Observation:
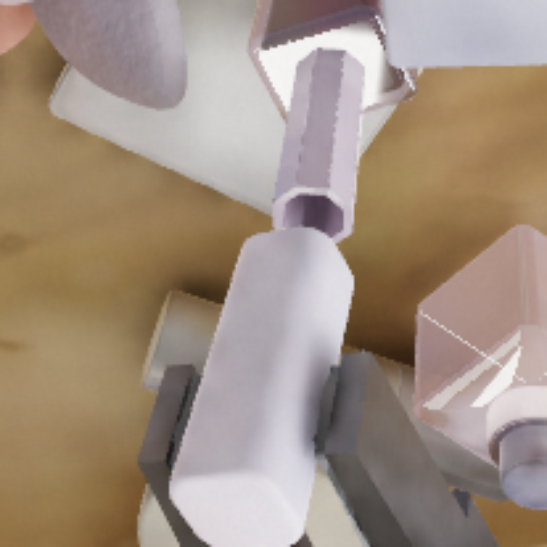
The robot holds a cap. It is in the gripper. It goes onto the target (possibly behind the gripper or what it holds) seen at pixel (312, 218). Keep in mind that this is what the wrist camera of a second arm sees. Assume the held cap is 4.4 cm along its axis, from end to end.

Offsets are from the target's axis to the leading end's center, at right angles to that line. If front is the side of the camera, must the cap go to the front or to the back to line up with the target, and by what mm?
To the back, 4.0 mm.
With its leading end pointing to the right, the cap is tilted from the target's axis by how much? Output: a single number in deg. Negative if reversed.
4.8
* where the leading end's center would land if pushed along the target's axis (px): (307, 199)
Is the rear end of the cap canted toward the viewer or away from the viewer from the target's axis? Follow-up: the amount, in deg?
away, 3.3°
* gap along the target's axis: 15.3 mm
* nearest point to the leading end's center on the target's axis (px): (303, 285)
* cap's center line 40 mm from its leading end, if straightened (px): (266, 486)
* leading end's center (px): (298, 265)
